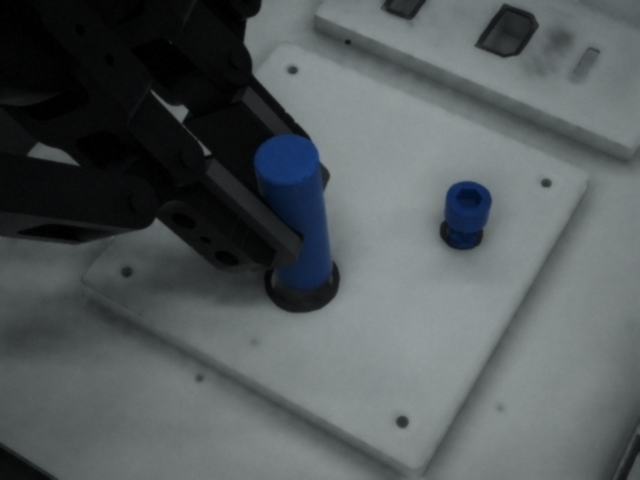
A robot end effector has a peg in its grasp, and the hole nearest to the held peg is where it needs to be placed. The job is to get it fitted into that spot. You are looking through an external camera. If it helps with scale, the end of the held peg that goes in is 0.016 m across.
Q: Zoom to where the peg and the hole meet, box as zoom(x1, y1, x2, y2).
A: zoom(200, 120, 440, 360)
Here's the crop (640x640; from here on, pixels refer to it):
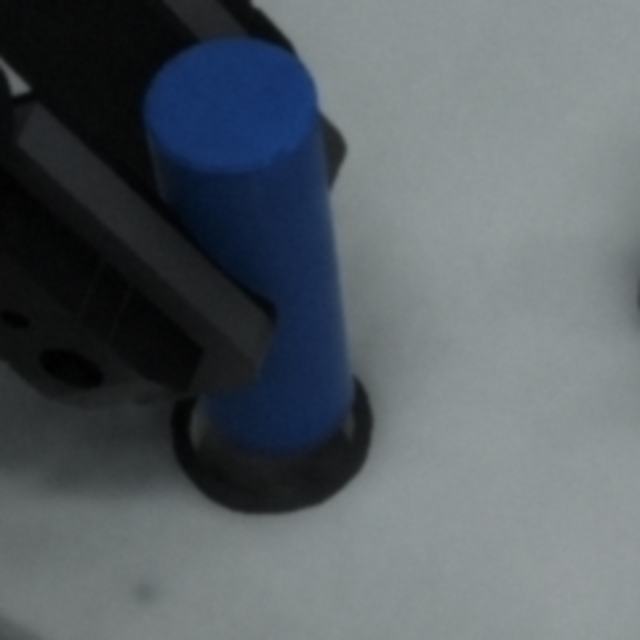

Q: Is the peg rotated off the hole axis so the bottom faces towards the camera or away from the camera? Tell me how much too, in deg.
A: 1° towards

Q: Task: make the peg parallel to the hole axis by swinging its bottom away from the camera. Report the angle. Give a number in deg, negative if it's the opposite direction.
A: 1

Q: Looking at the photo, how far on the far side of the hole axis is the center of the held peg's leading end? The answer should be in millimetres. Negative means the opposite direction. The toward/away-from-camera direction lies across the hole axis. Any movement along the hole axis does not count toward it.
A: 2

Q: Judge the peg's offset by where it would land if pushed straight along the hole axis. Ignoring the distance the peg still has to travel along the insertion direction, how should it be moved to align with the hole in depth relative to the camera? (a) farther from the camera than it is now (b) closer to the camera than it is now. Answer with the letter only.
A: b

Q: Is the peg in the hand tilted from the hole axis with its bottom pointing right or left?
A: Right

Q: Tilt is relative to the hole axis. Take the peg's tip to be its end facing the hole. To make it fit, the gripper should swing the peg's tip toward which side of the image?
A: Left
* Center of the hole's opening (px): (272, 426)
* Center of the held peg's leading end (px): (279, 396)
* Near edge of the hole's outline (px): (275, 498)
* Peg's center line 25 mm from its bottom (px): (257, 259)
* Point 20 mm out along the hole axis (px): (266, 323)
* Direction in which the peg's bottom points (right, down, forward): [0.08, 0.56, 0.82]
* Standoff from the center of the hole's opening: 3 mm
